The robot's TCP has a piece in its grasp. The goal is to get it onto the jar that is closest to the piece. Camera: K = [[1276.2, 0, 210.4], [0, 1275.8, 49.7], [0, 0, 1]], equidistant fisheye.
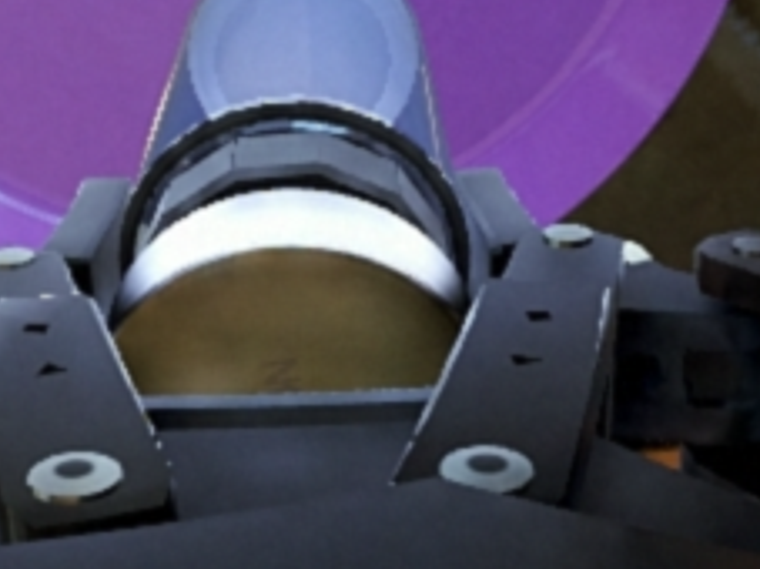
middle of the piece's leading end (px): [291, 356]
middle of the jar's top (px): [292, 309]
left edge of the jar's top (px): [130, 301]
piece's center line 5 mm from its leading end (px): [291, 380]
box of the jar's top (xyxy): [132, 162, 453, 438]
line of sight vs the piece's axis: 33 degrees
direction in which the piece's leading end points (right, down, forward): [0.06, -0.33, 0.94]
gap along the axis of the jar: 1 mm
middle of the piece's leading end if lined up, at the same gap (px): [291, 315]
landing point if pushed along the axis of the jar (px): [292, 349]

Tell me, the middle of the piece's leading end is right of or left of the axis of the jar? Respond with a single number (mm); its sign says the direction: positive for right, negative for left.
0

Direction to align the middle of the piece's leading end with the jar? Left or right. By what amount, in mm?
0 mm

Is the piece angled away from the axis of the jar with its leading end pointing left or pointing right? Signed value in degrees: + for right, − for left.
-1

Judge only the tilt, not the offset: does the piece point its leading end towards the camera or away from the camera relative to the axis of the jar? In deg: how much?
0 degrees

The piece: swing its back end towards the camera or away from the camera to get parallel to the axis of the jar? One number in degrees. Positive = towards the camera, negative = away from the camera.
0

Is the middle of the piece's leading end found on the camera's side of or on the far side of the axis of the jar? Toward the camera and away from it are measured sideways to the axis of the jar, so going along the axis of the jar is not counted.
far side

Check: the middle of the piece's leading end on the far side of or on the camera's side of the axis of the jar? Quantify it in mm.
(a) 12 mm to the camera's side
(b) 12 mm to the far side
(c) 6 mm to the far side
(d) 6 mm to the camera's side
c
